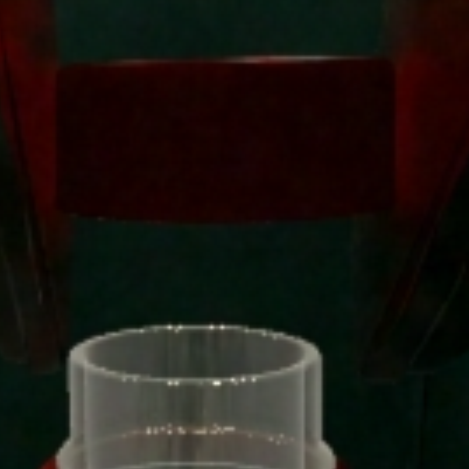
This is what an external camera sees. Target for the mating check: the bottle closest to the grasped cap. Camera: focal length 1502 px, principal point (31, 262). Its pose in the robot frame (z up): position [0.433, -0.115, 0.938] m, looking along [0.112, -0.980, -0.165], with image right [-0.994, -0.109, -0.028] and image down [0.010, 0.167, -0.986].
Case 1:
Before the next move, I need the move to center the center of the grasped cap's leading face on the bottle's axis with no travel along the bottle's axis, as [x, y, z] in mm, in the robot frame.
[3.0, -5.4, 0.0]

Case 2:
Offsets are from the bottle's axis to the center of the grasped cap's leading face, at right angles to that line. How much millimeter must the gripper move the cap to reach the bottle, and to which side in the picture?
3.0 mm to the left

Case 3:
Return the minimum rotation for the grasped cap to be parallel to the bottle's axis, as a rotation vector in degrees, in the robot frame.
[-1, 0, 0]

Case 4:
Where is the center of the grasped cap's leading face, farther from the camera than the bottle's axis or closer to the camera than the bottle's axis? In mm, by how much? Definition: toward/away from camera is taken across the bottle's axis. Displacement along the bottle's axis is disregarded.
5.4 mm closer

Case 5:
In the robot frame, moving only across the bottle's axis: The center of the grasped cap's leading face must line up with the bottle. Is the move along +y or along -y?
-y

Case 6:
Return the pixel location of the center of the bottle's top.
(193, 350)

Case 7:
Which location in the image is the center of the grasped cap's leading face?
(223, 203)

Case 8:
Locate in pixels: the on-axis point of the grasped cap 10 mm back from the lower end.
(222, 96)

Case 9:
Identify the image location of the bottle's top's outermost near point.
(192, 381)

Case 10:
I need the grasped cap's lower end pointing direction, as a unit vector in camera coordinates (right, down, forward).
[0.03, 0.99, 0.14]

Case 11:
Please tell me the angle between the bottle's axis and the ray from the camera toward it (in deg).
77.0

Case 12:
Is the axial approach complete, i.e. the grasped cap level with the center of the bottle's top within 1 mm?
No

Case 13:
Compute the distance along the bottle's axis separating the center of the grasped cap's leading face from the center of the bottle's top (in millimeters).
15.3

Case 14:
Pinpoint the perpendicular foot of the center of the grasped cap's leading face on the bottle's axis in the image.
(191, 197)

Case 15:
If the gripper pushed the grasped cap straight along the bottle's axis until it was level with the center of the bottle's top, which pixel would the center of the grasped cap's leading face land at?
(224, 363)
